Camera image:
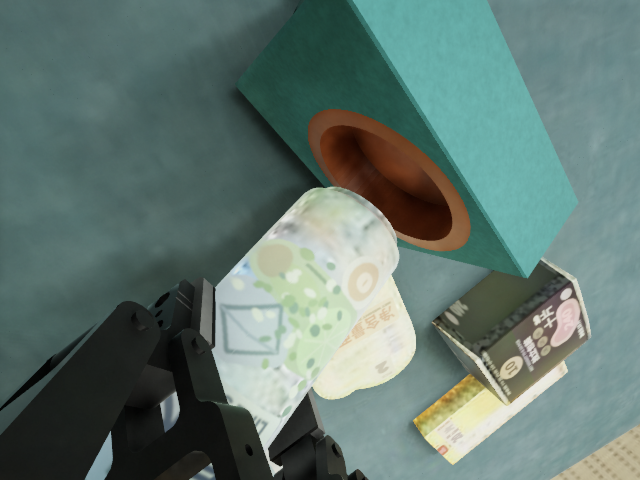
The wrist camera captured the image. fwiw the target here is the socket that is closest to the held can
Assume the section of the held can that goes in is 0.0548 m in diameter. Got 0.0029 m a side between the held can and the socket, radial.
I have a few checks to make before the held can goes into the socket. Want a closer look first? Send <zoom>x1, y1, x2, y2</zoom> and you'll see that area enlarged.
<zoom>170, 10, 530, 370</zoom>
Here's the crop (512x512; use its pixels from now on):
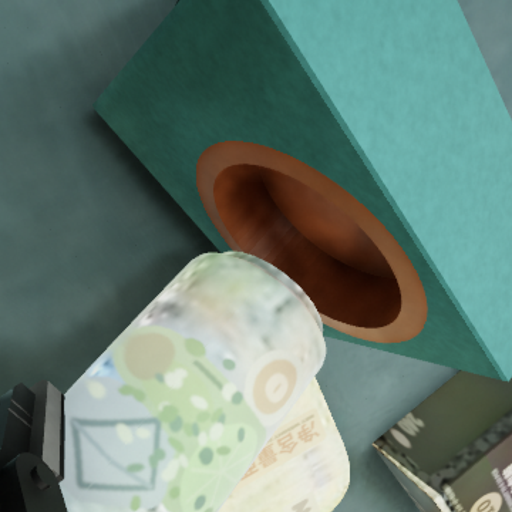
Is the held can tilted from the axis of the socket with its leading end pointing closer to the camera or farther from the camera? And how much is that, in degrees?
farther, 9°
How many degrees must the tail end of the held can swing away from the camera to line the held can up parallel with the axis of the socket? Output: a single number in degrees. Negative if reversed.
9
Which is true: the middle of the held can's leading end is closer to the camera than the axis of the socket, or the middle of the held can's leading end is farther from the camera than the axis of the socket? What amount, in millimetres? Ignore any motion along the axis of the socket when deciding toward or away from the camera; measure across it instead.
farther, 33.1 mm
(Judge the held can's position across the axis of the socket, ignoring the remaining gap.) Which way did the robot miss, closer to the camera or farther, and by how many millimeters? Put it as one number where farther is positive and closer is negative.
+33.1 mm
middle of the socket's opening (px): (299, 254)
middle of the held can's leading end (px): (266, 300)
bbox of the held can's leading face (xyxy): [214, 249, 324, 345]
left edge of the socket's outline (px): (213, 184)
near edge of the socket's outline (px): (338, 206)
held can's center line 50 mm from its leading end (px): (171, 416)
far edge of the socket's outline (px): (275, 283)
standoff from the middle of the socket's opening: 5.4 mm
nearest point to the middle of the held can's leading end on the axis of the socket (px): (287, 268)
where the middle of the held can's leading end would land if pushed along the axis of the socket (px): (276, 288)
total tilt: 9°
